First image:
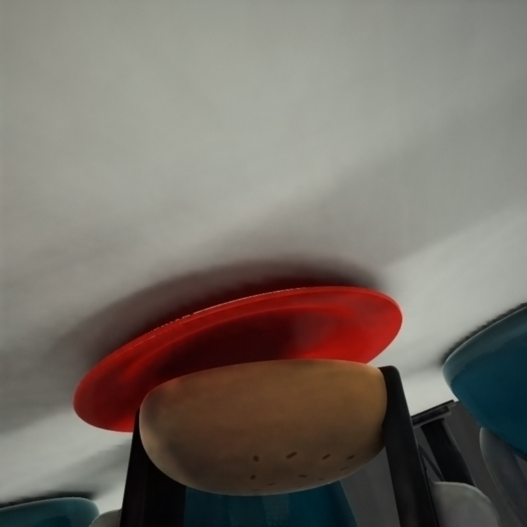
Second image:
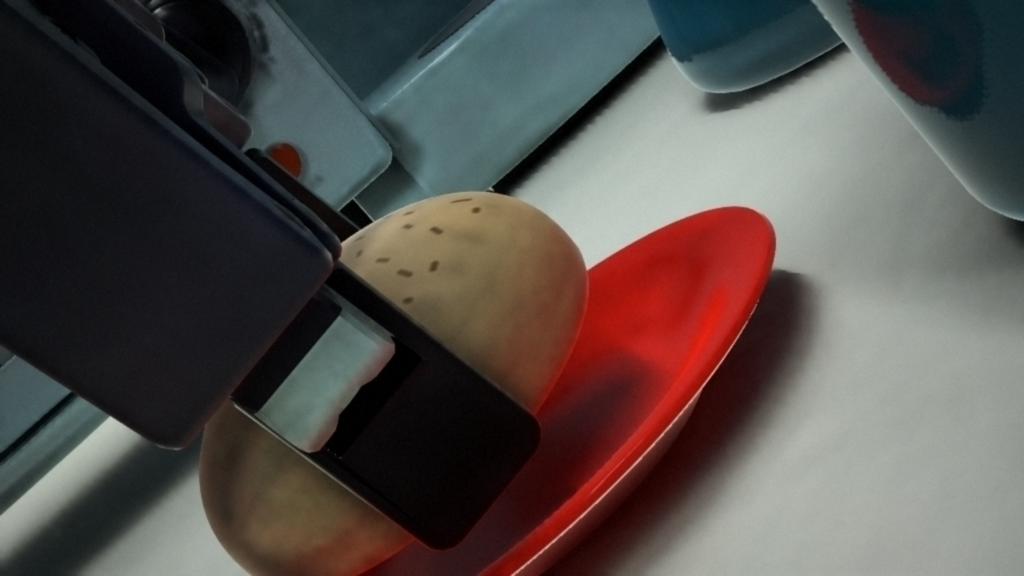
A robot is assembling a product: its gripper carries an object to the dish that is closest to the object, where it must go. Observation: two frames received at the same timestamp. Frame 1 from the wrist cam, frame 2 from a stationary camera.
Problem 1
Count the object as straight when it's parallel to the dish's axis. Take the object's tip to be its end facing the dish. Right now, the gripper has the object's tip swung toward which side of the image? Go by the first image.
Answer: Right

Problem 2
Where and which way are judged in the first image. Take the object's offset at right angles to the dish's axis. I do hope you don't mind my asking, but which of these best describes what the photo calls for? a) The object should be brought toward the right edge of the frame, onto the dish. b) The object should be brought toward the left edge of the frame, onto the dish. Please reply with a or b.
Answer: b

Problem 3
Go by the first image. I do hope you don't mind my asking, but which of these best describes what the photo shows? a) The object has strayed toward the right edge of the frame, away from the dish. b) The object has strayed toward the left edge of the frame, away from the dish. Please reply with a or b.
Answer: a

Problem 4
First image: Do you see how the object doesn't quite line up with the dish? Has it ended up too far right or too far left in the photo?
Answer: It's ended up too far right.

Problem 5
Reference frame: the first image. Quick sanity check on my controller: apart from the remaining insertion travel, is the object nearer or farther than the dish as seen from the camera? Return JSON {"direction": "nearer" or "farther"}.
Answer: {"direction": "nearer"}

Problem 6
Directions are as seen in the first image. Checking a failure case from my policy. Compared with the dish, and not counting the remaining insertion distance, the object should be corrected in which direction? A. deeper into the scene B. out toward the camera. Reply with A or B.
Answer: A
